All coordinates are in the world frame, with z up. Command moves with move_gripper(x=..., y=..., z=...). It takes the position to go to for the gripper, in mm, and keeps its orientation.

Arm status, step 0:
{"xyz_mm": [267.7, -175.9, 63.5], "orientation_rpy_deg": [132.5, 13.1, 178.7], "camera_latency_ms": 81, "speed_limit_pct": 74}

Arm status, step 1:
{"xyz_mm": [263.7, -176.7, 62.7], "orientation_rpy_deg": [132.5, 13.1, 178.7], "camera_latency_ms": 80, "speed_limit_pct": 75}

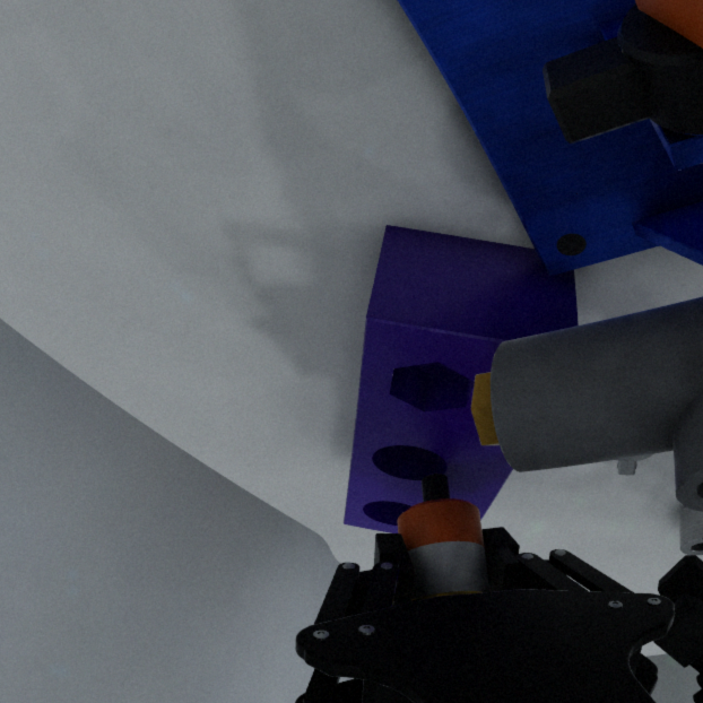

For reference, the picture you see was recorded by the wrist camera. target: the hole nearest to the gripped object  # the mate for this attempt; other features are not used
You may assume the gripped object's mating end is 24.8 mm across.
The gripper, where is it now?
[263.7, -176.7, 62.7]
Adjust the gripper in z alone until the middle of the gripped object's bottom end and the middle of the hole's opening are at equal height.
move_gripper(x=263.7, y=-176.7, z=58.9)
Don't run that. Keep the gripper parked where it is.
move_gripper(x=263.7, y=-176.7, z=62.7)
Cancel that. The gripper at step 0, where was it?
[267.7, -175.9, 63.5]
